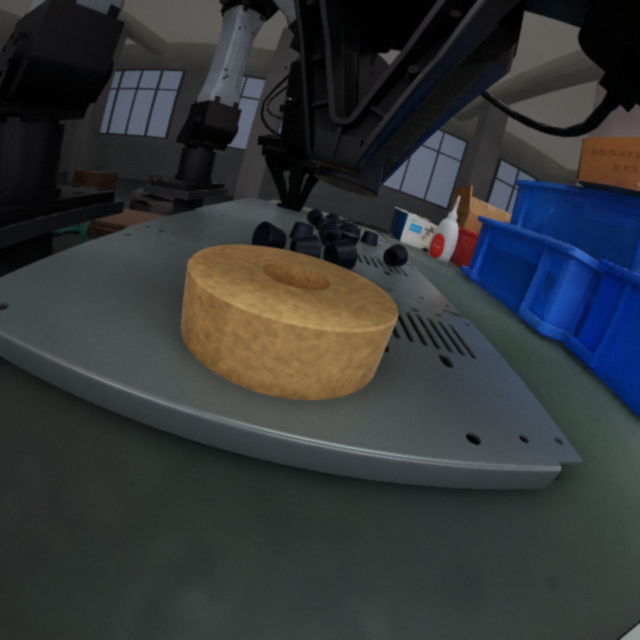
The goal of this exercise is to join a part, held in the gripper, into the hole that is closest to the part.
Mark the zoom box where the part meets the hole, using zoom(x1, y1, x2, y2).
zoom(150, 110, 370, 330)
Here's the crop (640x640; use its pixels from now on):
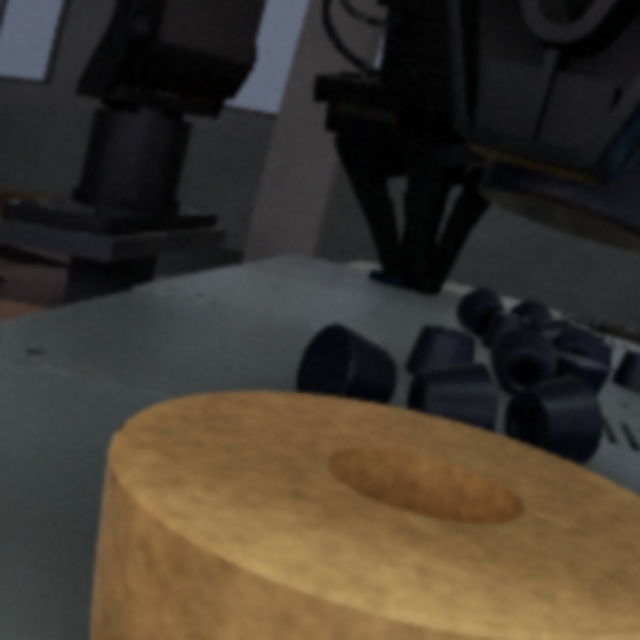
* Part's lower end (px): (569, 222)
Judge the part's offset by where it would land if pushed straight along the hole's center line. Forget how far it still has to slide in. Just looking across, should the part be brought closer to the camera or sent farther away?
closer
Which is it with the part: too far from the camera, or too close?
Too far from the camera, 2.9 mm.
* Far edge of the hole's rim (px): (436, 458)
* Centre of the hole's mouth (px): (426, 483)
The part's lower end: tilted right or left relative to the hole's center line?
Left
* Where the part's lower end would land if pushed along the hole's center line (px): (490, 491)
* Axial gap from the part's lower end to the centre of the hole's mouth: 27.6 mm
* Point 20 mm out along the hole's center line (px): (480, 281)
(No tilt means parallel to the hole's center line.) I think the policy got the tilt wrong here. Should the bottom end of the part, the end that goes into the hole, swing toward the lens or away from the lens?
away
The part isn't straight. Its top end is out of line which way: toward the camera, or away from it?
away
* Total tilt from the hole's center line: 7.1°
